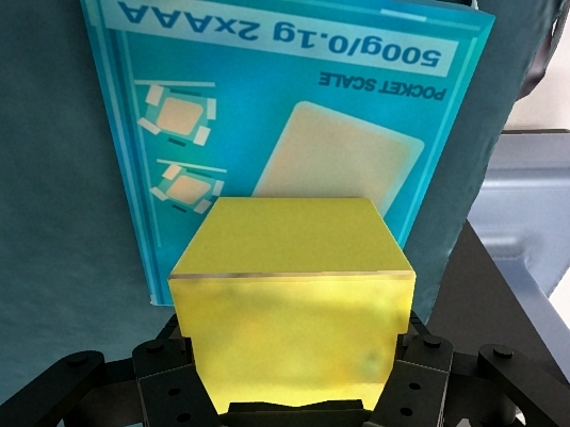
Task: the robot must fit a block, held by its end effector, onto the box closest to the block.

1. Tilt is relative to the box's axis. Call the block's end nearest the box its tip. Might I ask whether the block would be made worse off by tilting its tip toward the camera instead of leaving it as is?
No
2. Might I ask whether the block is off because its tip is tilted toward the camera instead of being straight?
No
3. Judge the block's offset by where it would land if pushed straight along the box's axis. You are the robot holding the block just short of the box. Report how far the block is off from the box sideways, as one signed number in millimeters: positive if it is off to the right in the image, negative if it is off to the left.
+8.0 mm
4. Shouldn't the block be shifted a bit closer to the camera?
Yes
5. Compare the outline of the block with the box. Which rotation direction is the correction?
Clockwise
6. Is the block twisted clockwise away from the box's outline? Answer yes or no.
No
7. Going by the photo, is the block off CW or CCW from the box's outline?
It's off 6° CCW.
